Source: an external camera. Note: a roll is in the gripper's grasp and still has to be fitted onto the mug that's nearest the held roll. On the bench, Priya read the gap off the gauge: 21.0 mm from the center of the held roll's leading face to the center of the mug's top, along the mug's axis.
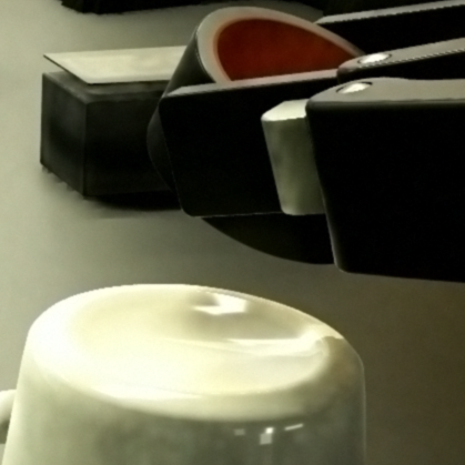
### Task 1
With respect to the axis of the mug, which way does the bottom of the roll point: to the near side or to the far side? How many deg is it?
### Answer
far side, 14°
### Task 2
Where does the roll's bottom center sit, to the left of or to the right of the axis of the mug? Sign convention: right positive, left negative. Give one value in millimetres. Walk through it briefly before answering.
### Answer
Bottom at [260, 181], mug at [196, 336]
Gap along the axis ≈ 21.0 mm
Pushed straight on, it lands at [247, 286]
Its miss has a component of 44.6 px right
Scale that way ≈ 5.48 px/mm
Offset = 44.6 / 5.48 = 8.1 mm
=> 8.1
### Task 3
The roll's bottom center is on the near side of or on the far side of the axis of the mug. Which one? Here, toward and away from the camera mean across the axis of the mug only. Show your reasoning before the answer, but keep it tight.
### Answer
Bottom at [260, 181], mug at [196, 336]
Gap along the axis ≈ 21.0 mm
Pushed straight on, it lands at [247, 286]
Its miss has a component of 55.6 px to the far side
Scale that way ≈ 2.02 px/mm
Offset = 55.6 / 2.02 = 27.5 mm
=> far side
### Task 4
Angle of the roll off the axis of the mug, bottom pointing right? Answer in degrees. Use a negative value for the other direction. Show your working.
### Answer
Bottom at [260, 181]
10 mm back along its center line: [284, 139]
If it were straight, that would be at [266, 129]
The difference has a component of 18.8 px right
At about 5.51 px/mm, that's 18.8 / 5.51 = 3.4 mm
Its top leans asin(3.4 / 10) = 20° that way, so its bottom points left
=> -20
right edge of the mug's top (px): [350, 354]
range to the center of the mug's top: 34.9 cm
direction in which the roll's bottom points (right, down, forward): [-0.39, 0.70, 0.60]
